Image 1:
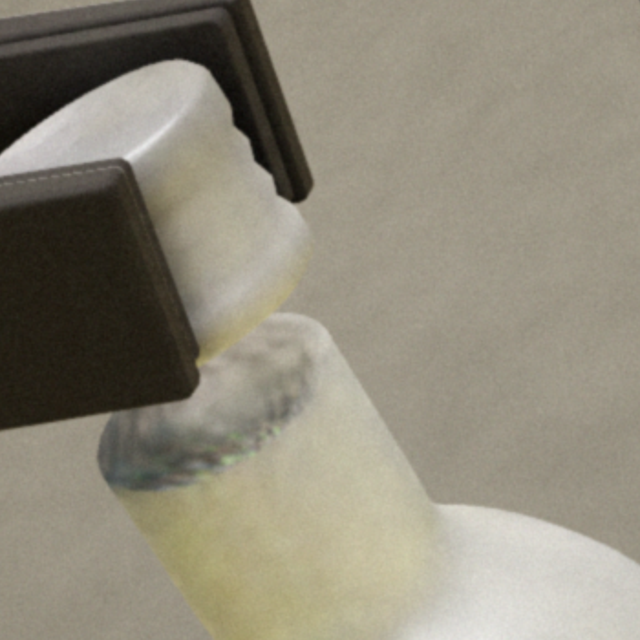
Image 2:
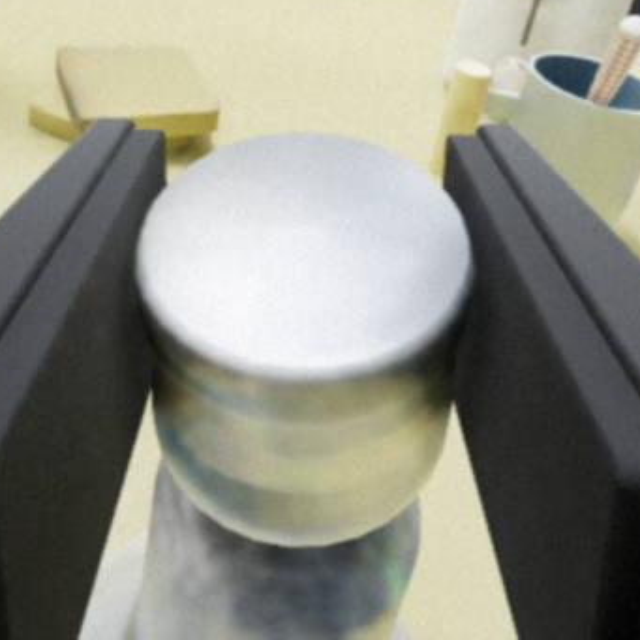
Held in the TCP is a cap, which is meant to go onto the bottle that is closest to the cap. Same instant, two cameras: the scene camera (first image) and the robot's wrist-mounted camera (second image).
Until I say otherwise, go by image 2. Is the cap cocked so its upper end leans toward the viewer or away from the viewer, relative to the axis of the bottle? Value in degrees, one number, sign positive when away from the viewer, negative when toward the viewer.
-8

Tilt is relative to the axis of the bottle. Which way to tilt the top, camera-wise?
Away from the camera.

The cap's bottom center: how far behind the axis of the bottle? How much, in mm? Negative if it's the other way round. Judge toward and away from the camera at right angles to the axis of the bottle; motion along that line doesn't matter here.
+3.0

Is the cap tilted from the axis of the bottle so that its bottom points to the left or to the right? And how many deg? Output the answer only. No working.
right, 7 degrees

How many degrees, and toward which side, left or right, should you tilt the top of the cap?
7 degrees, right
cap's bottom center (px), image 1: (195, 321)
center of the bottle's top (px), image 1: (214, 402)
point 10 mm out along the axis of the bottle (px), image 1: (167, 329)
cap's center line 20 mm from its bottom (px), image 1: (89, 158)
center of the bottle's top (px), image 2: (289, 490)
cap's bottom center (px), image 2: (301, 393)
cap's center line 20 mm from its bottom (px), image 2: (304, 245)
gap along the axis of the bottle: 9.8 mm
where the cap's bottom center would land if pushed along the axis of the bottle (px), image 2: (286, 461)
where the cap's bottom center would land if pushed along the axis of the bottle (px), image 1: (241, 392)
